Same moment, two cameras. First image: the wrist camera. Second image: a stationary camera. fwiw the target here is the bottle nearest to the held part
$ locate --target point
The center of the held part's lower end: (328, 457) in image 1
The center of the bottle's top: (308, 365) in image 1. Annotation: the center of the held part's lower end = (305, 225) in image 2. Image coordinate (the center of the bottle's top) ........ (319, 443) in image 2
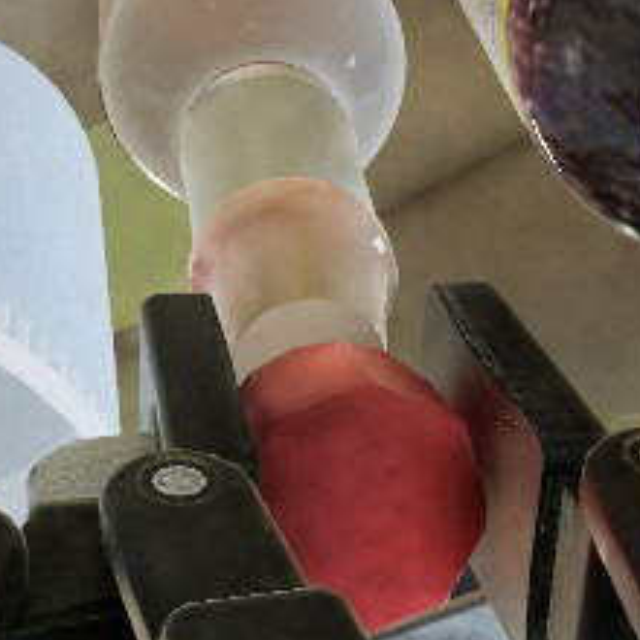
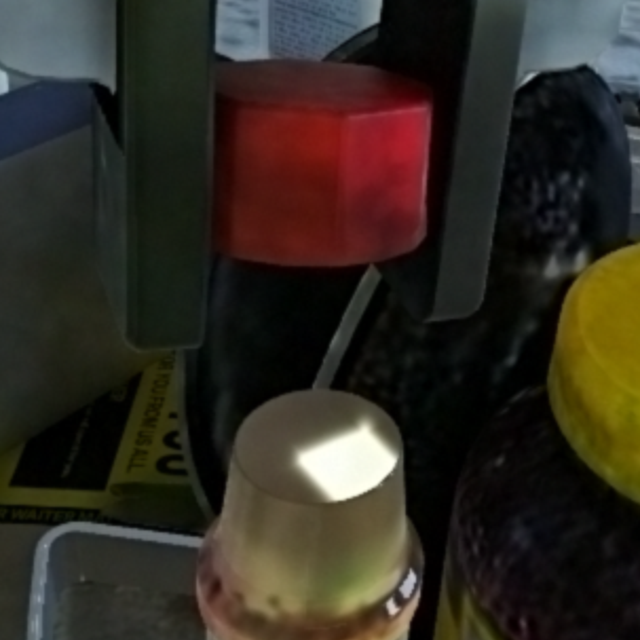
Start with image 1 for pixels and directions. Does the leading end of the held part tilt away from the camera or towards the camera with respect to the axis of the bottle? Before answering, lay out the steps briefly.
If it were straight, the held part would be seen about 37° from end-on
It's seen about 24° from end-on
Its back end leans 37 - 24 = 13° towards the camera, so its leading end points away from the camera
Answer: Away
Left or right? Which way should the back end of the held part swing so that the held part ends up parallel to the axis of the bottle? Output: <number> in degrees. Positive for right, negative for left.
-8
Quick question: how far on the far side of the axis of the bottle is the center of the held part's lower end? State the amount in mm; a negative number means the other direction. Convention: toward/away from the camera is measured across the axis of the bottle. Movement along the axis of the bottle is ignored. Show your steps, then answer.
Image 1: leading end at (328, 457), bottle at (308, 365)
Image 2: leading end at (305, 225), bottle at (319, 443)
Let g be the gap along the axis, d the offset away from image 1's camera, and s the offset to the right in image 1
s ≈ 0.3 mm
In image 1 it looks 9.4 mm out along the axis: 0.55 g + 0.83 d = 9.4
In image 2 it looks 21.5 mm out along the axis: 0.73 g - 0.59 d + 0.35 s = 21.5
Solving: g = 25.0 mm, d = -5.3 mm
Answer: -5.3
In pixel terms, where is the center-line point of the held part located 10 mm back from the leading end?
(350, 496)
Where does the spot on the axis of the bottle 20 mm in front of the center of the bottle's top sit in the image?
(327, 469)
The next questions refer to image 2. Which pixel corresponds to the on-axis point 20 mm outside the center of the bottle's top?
(326, 295)
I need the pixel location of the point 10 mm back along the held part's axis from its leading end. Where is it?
(309, 128)
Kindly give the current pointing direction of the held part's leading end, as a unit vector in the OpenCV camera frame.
[-0.09, 0.95, 0.29]
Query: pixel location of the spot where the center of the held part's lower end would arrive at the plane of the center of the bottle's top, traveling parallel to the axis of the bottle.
(298, 413)
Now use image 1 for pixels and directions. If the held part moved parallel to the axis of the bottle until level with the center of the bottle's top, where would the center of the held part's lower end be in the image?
(303, 326)
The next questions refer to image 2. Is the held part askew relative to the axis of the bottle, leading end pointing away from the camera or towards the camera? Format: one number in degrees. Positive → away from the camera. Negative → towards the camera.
-15
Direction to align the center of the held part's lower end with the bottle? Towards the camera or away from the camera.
Towards
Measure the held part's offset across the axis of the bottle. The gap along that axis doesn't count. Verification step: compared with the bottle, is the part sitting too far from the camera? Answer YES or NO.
YES
